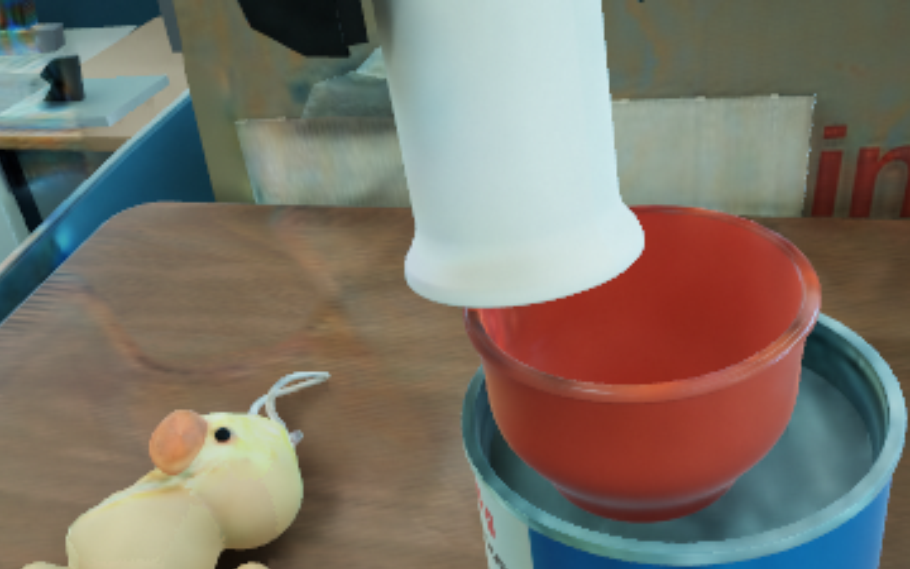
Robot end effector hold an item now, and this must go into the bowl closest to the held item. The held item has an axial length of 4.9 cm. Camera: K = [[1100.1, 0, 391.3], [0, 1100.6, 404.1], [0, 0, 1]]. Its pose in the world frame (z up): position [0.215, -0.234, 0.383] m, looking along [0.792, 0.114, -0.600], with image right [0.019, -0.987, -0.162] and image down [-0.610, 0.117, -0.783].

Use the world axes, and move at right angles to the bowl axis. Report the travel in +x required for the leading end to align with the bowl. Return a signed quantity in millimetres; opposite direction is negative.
+9.0

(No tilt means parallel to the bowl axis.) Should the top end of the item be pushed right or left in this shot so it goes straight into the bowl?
Right.

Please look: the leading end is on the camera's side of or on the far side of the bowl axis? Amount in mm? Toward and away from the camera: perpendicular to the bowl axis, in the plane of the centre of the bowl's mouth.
Camera's side, 10.2 mm

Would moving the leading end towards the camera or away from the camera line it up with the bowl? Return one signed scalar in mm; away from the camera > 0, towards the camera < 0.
+10.2

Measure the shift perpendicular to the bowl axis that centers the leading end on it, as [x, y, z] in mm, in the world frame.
[9.0, -14.8, 0.0]

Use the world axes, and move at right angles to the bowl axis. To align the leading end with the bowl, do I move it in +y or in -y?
-y

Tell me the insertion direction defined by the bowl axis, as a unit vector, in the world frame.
[0.00, 0.00, -1.00]

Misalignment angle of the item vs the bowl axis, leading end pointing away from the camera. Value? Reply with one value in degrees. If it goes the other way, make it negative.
-9

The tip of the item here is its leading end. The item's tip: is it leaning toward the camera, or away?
toward

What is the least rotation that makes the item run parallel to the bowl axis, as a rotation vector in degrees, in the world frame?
[2, -9, 0]
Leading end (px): (523, 258)
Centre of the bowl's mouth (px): (635, 287)
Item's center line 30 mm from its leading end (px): (486, 7)
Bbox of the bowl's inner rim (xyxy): [478, 209, 801, 381]
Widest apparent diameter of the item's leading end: 240 px
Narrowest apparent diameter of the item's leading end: 87 px
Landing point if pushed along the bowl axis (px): (531, 338)
